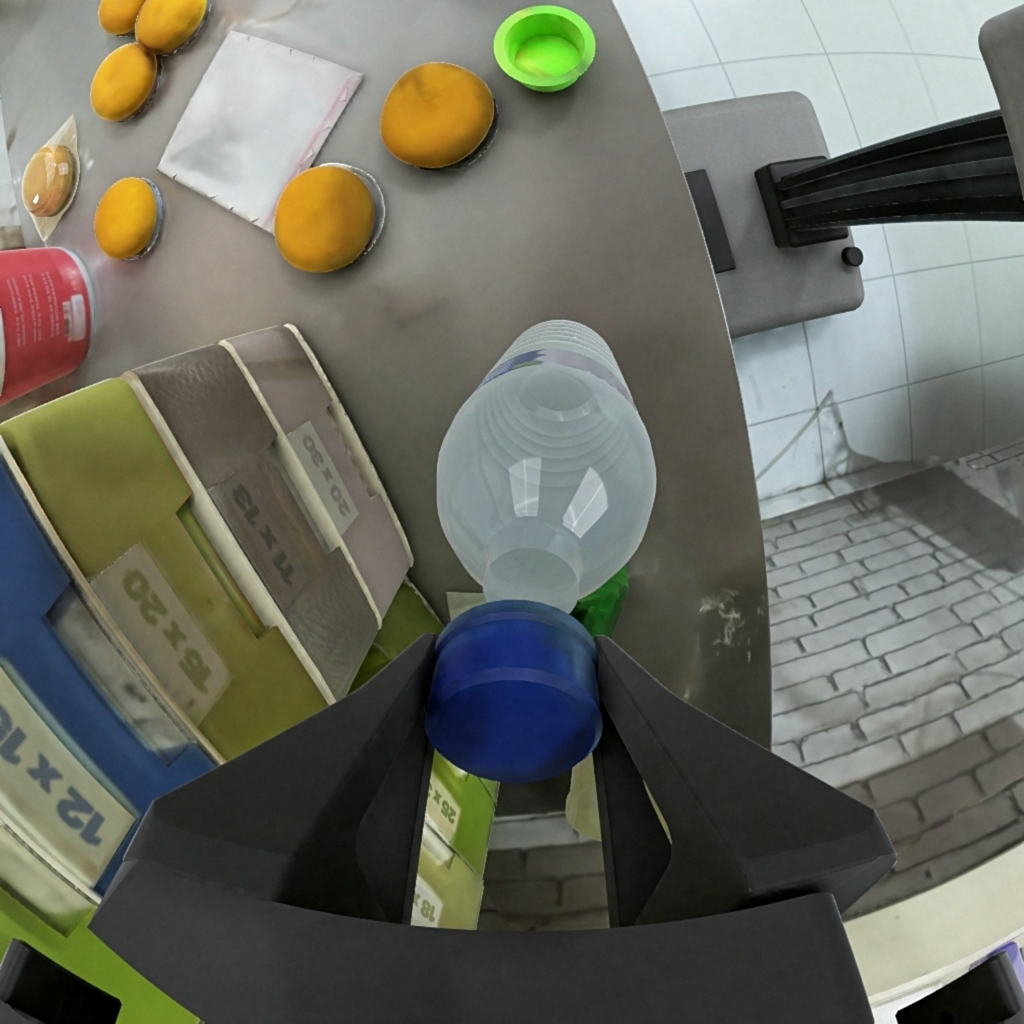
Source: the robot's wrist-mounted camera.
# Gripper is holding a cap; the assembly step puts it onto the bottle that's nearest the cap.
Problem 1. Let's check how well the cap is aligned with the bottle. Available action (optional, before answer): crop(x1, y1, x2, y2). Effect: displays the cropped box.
crop(380, 460, 720, 800)
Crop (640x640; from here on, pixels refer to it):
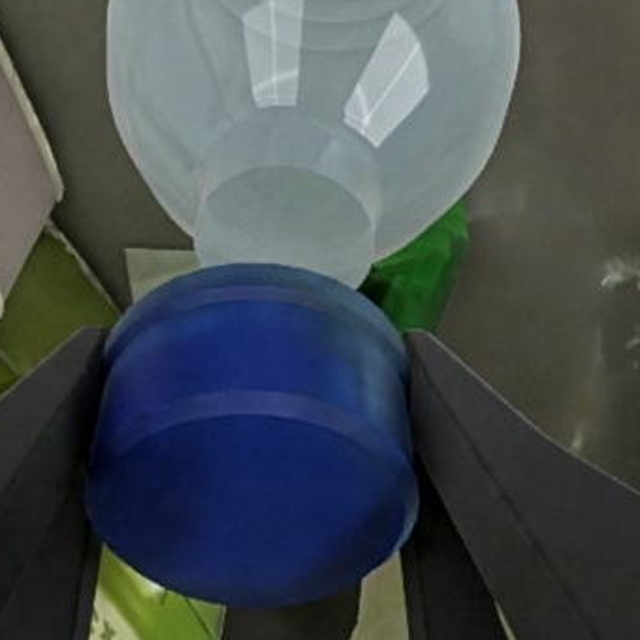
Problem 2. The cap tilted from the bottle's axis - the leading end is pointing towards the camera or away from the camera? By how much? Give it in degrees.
Away, 1.4°
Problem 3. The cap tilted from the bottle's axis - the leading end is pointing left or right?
Left
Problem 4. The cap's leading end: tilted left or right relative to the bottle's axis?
Left
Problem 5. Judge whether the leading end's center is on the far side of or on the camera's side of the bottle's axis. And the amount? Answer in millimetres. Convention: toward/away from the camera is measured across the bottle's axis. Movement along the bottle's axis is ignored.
Camera's side, 3 mm
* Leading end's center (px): x=255, y=388
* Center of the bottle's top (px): x=283, y=244
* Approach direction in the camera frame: [0.11, -0.44, 0.89]
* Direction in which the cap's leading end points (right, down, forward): [0.03, -0.43, 0.90]
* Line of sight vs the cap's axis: 42.5°
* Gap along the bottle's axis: 33 mm
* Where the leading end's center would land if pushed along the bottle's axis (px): x=279, y=229
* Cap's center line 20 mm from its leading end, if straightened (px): x=233, y=523
